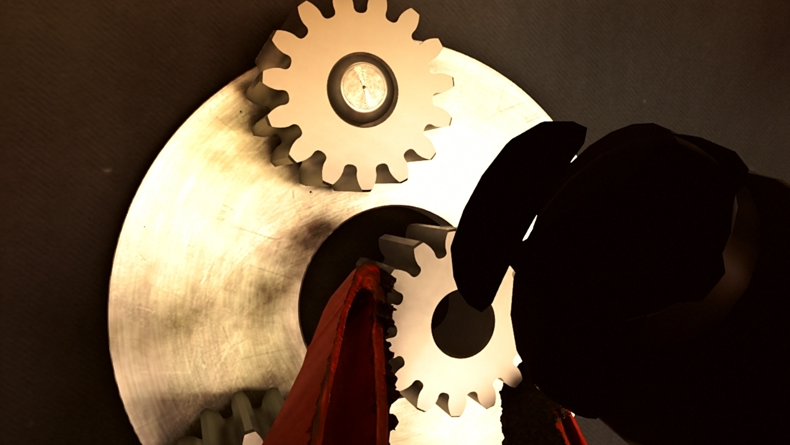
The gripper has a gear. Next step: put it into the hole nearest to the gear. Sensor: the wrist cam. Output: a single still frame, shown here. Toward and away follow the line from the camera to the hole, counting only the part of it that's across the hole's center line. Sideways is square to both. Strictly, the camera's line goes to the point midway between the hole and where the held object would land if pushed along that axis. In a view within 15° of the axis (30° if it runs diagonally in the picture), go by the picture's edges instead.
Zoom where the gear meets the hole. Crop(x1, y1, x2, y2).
crop(160, 35, 570, 445)
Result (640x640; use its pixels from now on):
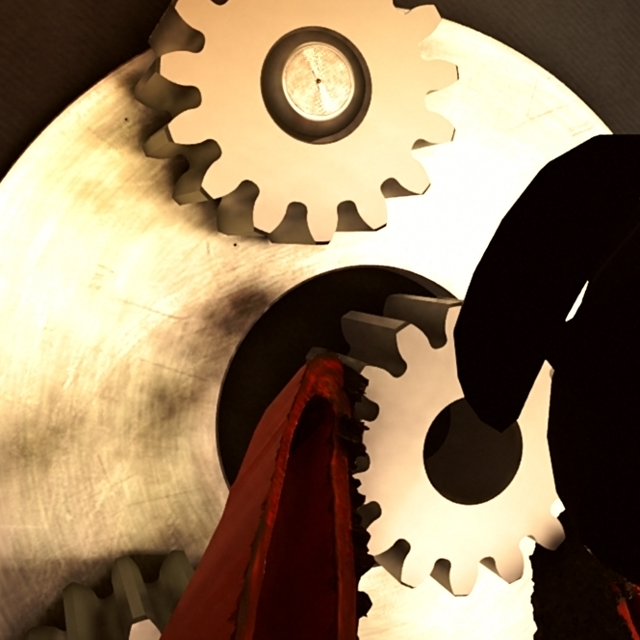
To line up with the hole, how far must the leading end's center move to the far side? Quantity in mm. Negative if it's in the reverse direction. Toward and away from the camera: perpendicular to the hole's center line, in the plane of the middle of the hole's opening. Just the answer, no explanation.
-6
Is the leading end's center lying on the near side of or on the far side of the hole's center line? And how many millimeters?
far side, 6 mm
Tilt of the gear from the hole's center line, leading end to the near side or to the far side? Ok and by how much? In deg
far side, 1.1 degrees
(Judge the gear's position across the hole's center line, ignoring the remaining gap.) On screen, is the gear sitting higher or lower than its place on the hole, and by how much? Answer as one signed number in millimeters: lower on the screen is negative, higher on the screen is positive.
+3 mm
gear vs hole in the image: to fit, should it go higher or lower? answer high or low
low
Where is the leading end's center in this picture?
[408, 419]
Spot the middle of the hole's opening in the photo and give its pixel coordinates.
[368, 418]
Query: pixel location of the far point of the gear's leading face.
[507, 470]
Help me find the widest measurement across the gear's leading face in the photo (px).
253 px
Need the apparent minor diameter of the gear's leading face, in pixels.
230 px
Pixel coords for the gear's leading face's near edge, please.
[300, 364]
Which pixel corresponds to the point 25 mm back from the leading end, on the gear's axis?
[473, 450]
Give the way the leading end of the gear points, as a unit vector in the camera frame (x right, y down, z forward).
[-0.33, -0.05, 0.94]
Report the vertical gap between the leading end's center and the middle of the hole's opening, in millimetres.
2 mm
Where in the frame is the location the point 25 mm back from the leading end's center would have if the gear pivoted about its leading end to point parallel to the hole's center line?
[475, 452]
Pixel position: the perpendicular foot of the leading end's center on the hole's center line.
[372, 420]
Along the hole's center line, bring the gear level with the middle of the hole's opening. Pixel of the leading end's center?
[403, 417]
